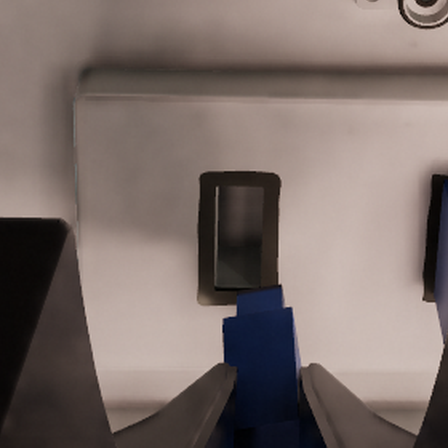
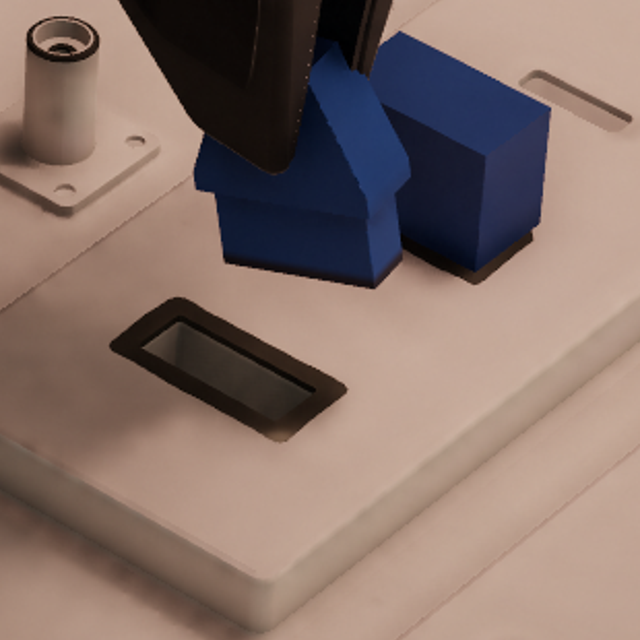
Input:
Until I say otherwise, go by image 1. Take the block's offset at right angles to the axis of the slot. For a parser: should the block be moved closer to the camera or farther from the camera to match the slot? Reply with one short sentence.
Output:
It should be moved closer to the camera.

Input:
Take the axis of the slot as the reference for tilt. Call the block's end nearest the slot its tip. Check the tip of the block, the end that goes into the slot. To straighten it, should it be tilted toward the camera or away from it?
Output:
Toward the camera

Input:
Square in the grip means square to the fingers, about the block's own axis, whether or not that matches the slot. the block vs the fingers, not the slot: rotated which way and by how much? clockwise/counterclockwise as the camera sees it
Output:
counterclockwise, 11°

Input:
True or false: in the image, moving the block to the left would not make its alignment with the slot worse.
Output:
True

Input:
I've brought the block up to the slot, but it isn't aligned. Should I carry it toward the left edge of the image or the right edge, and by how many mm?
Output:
The left edge, 5.1 mm

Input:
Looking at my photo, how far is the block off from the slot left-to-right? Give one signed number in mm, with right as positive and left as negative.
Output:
+5.1 mm

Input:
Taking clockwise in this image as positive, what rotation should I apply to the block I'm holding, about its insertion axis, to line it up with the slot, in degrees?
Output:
+10°

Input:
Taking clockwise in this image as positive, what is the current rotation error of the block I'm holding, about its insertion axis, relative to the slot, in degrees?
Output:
-10°
